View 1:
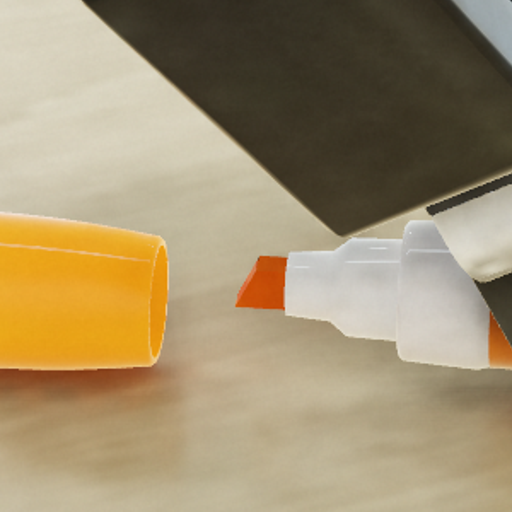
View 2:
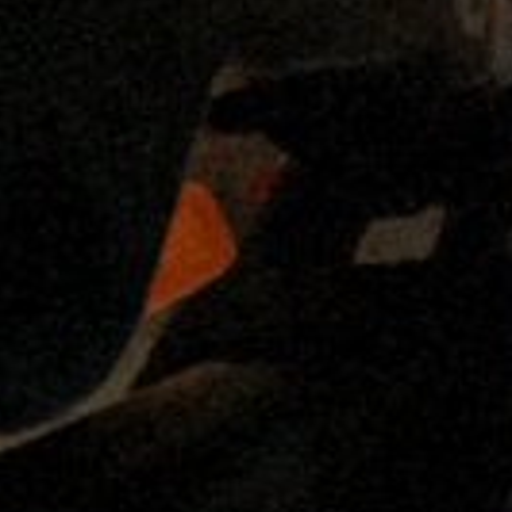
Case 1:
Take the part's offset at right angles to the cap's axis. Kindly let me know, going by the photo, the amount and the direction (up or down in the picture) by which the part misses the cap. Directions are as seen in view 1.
Up, 2.1 mm
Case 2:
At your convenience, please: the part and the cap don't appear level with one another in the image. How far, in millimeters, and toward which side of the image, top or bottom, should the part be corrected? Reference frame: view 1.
Toward the bottom, 2.1 mm
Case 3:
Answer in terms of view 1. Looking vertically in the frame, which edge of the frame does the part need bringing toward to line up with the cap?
The bottom edge
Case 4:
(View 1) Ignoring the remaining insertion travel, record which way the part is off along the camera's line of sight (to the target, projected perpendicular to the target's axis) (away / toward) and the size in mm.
Away, 1.5 mm
